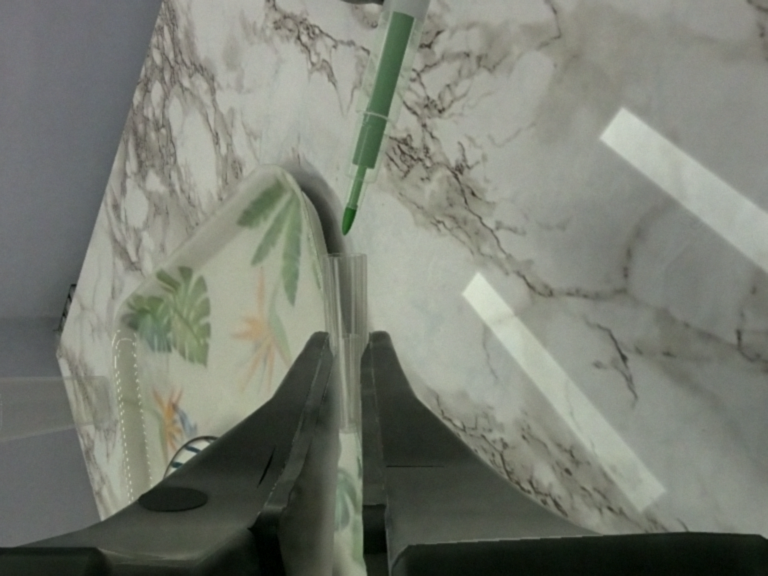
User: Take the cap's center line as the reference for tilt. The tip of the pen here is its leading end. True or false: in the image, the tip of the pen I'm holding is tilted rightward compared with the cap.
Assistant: False
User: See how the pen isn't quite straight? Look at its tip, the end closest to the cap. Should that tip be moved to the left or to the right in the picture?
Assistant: Right
